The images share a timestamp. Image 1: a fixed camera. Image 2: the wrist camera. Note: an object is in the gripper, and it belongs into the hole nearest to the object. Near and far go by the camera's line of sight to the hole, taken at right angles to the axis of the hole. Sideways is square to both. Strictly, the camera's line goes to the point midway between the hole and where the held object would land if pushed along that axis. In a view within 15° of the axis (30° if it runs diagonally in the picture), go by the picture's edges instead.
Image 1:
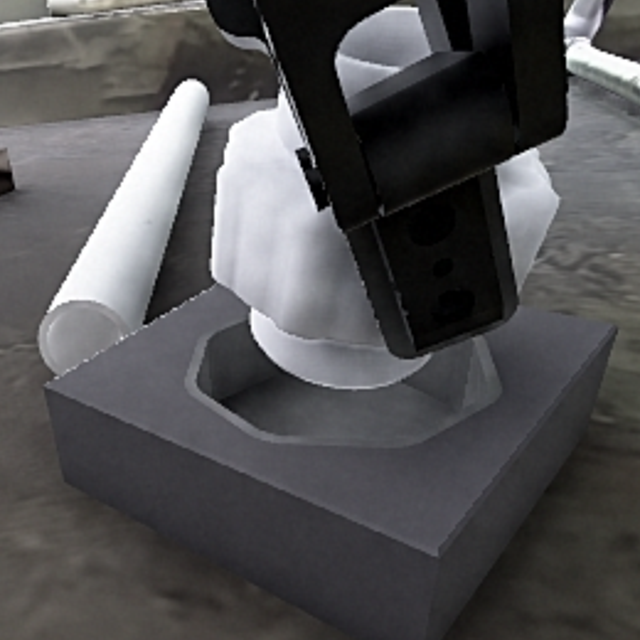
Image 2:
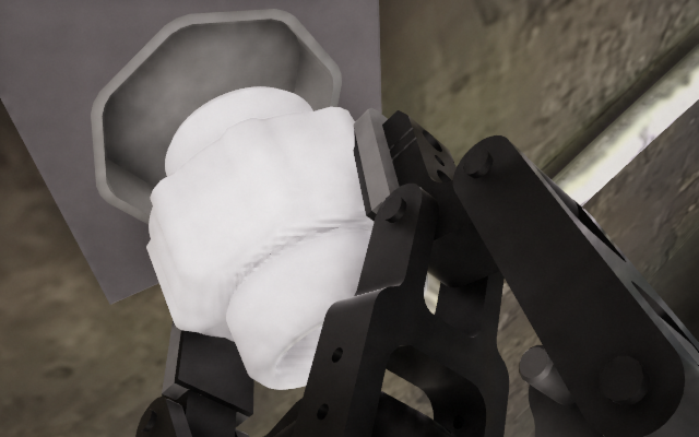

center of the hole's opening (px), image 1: (334, 360)
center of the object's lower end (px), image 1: (338, 335)
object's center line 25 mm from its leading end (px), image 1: (361, 242)
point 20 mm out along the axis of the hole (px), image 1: (338, 284)
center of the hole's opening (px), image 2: (225, 132)
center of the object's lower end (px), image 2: (239, 140)
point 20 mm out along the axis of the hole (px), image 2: (254, 174)
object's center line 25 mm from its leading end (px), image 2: (274, 210)
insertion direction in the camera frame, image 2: [-0.49, -0.62, 0.61]
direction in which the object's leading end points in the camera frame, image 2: [-0.43, -0.77, 0.47]
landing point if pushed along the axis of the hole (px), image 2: (231, 128)
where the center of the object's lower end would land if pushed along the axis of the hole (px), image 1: (337, 357)
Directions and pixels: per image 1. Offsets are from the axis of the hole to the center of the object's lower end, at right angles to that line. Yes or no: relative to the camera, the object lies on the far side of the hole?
Yes
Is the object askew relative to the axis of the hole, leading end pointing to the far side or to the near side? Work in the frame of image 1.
far side
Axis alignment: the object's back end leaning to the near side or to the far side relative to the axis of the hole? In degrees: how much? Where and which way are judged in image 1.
9° to the near side
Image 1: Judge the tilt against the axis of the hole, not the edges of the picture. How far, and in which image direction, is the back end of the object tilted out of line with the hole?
8° to the right
